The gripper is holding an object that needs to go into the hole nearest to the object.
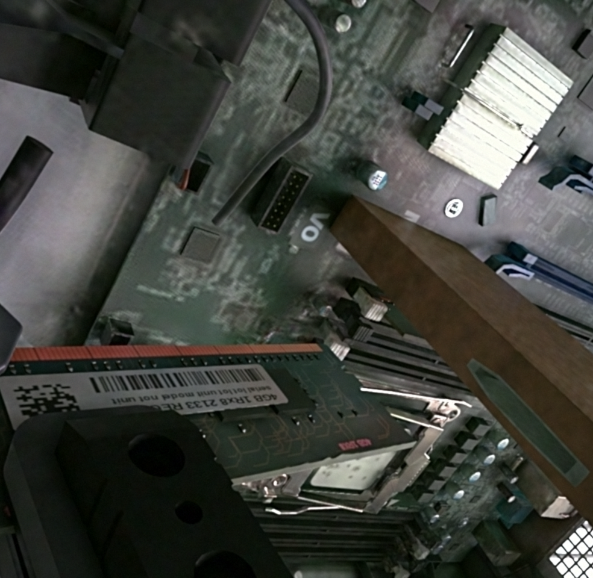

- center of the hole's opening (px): (519, 414)
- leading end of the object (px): (366, 391)
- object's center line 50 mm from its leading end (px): (157, 413)
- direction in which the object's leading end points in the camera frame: [0.74, 0.05, 0.67]
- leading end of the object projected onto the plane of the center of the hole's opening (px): (473, 415)
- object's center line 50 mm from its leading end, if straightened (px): (148, 343)
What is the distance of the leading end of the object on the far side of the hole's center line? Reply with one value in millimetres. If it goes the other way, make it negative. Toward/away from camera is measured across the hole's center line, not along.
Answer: 12
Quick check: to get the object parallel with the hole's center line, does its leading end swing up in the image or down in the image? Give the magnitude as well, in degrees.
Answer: down, 12 deg
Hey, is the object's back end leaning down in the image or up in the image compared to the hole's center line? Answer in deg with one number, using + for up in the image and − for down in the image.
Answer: -12
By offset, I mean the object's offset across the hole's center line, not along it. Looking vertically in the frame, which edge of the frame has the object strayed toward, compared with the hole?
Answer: The bottom edge
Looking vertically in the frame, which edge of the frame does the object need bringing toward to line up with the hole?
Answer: The top edge
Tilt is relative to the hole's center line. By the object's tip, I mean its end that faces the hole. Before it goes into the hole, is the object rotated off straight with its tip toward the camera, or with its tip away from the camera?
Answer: It's rotated with its tip away from the camera.
